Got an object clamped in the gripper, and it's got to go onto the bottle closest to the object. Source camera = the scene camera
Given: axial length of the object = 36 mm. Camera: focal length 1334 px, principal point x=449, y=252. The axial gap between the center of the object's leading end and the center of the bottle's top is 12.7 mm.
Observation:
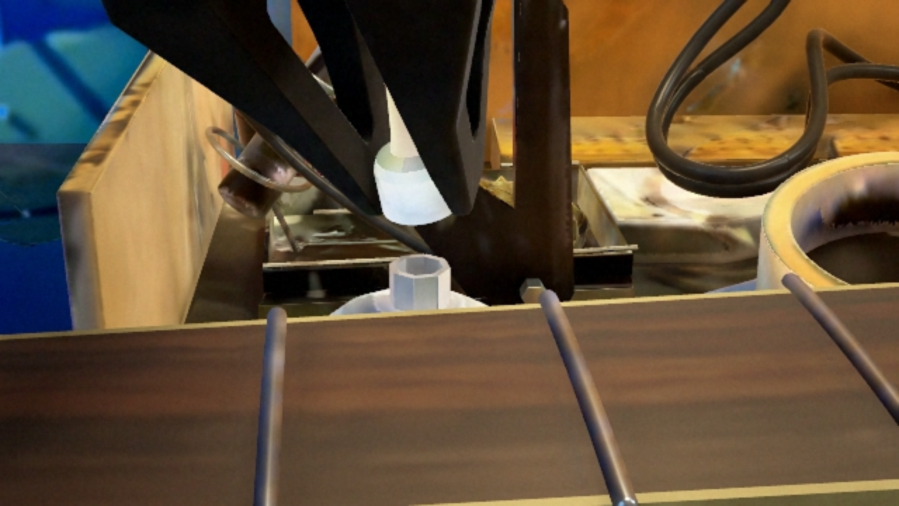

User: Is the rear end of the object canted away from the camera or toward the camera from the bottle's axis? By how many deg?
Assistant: toward, 11°
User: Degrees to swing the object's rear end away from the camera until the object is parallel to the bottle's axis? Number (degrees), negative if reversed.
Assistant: 11
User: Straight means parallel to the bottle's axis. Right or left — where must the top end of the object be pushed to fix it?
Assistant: It must be pushed to the right.
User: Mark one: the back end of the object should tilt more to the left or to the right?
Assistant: right
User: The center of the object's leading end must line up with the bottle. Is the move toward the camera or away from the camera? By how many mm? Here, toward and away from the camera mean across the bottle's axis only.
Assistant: toward, 2.7 mm
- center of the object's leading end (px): x=422, y=201
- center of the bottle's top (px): x=419, y=265
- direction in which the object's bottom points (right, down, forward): [0.16, 0.81, 0.56]
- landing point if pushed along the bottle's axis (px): x=422, y=260
